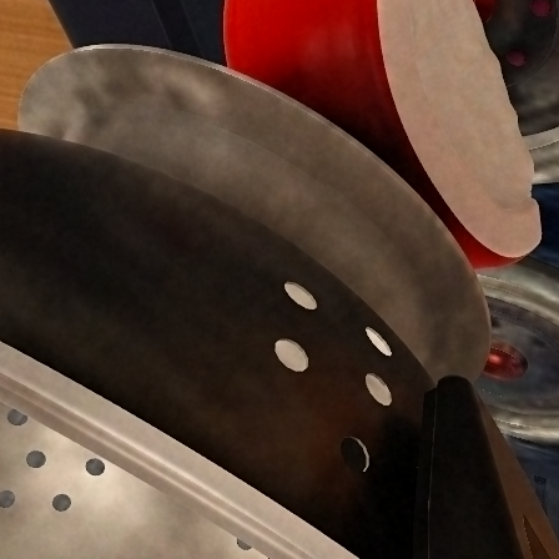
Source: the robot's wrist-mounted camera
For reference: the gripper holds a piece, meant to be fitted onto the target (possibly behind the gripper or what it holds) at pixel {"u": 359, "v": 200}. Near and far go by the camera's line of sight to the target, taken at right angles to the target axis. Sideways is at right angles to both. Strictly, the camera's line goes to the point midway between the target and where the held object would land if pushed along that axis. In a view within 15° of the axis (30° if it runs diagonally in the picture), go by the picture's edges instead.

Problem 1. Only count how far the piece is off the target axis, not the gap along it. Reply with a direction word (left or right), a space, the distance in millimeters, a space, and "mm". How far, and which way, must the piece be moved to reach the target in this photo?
right 8.3 mm
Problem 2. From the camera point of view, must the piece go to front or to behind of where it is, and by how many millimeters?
To behind, 2.9 mm
